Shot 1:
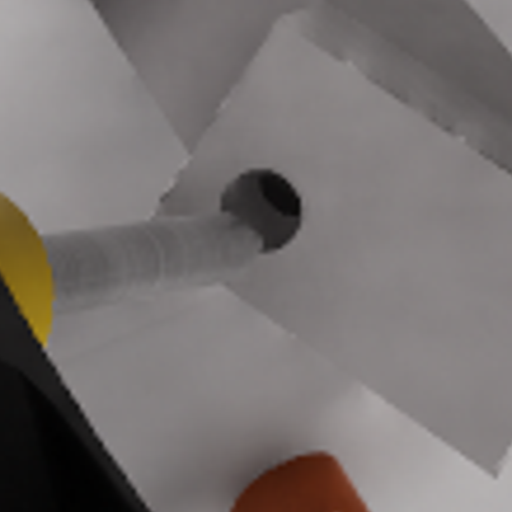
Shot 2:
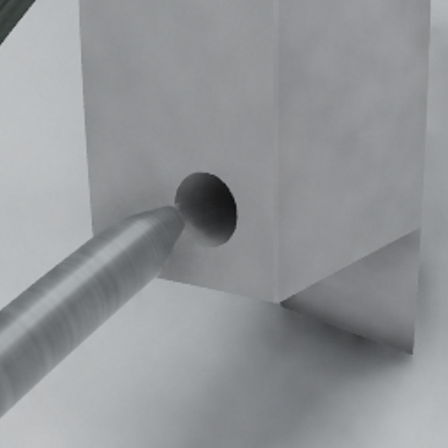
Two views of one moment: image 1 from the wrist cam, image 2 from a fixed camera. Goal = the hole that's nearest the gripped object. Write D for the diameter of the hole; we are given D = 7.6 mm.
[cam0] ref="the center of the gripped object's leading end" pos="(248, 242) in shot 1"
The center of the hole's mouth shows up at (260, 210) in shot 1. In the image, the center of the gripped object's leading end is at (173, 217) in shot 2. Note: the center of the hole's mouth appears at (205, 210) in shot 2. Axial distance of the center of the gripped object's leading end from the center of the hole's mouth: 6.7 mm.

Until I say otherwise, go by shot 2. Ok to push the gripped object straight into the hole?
No. Swing the gripped object's back end 13° up in the image and 2° toward the camera, pivoting on its leading end. Move the gripped object 1.8 mm away from the camera. Then push it straight in.
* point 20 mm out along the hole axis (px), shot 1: (222, 245)
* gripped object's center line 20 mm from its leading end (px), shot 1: (153, 258)
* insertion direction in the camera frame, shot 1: [0.30, 0.02, 0.95]
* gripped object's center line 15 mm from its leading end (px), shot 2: (66, 305)
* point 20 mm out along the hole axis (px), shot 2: (54, 267)
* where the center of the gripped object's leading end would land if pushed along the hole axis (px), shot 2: (218, 201)
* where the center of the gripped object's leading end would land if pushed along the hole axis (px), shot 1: (260, 231)
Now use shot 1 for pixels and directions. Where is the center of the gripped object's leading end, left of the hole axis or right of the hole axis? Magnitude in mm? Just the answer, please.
0.0 mm
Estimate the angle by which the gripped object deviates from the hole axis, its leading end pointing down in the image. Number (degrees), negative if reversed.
+5
